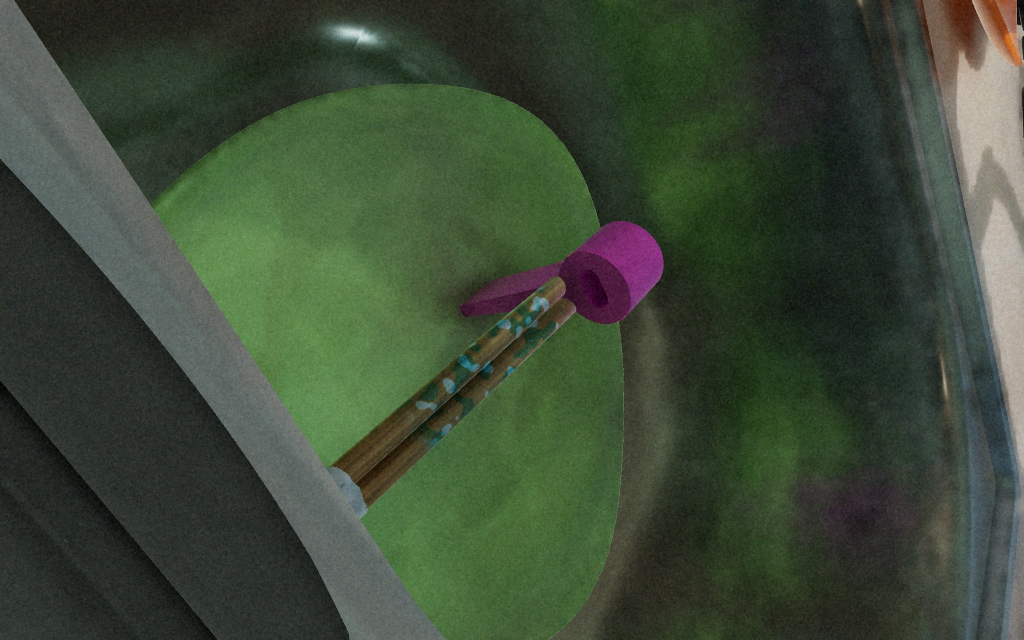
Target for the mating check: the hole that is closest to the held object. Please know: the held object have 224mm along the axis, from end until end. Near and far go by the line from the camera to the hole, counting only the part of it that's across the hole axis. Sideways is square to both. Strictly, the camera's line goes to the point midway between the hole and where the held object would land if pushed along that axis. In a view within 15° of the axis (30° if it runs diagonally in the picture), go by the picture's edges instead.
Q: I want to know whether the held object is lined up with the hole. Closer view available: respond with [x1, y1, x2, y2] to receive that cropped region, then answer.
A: [440, 160, 640, 360]
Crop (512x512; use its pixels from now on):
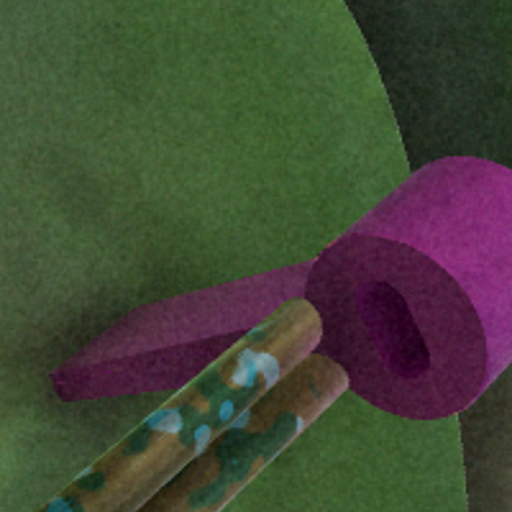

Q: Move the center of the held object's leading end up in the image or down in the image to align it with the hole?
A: down

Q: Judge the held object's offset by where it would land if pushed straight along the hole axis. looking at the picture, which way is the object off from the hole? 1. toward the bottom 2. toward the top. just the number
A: 2

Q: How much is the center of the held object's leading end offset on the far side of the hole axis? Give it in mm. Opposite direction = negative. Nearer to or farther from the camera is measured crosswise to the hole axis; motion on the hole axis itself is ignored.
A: -3.6

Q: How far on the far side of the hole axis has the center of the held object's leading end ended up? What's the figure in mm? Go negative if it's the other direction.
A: -3.6
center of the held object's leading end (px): (318, 343)
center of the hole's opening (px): (392, 330)
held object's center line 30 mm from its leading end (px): (173, 473)
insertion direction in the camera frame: [0.59, -0.52, 0.61]
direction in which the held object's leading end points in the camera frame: [0.60, -0.51, 0.62]
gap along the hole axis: 14.7 mm
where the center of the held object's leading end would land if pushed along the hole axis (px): (379, 287)
